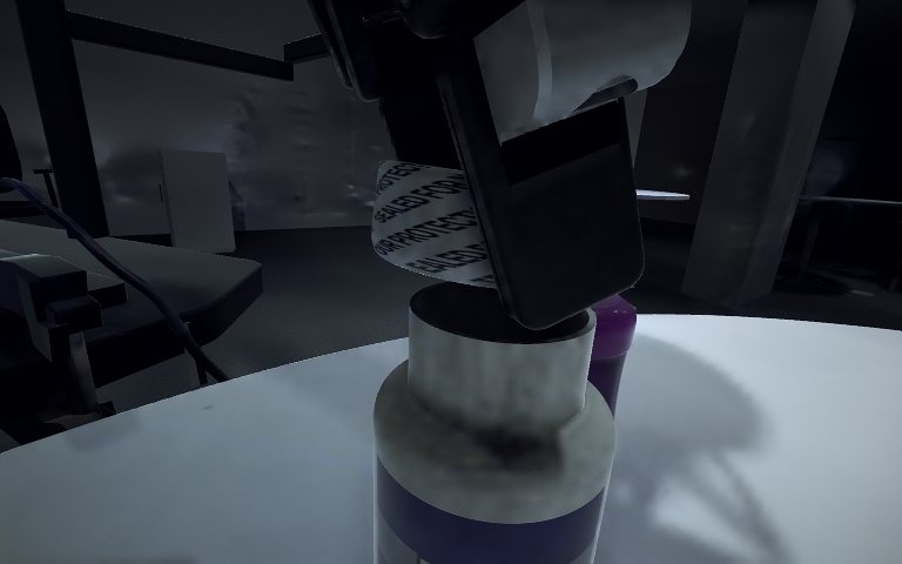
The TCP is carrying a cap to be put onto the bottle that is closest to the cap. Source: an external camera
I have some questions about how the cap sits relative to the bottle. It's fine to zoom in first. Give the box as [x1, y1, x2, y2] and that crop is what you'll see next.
[300, 70, 690, 460]
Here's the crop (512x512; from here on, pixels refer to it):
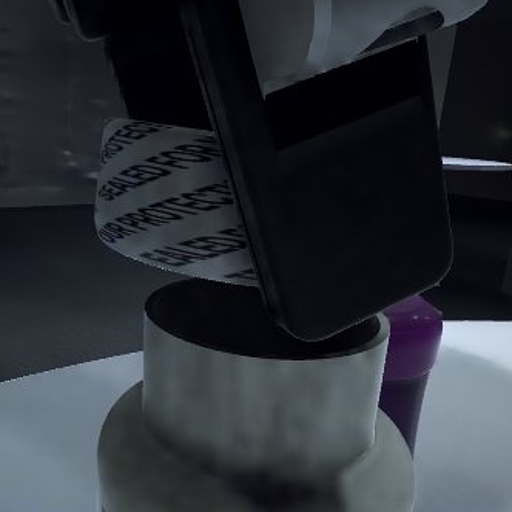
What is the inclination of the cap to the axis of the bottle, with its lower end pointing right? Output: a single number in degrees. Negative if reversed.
-6
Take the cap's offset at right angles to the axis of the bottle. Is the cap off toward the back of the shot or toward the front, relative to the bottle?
Toward the back
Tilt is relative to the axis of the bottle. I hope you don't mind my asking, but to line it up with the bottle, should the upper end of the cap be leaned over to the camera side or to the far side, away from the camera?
Camera side
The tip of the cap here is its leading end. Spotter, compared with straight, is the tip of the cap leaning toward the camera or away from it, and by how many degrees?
Toward the camera, 2°
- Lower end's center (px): (227, 249)
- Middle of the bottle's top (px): (264, 308)
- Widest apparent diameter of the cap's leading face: 269 px
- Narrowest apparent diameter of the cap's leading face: 56 px
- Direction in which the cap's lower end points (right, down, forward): [-0.15, 0.95, 0.26]
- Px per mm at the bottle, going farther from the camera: 2.4
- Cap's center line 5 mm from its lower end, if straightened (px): (229, 216)
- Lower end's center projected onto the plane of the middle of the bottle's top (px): (224, 290)
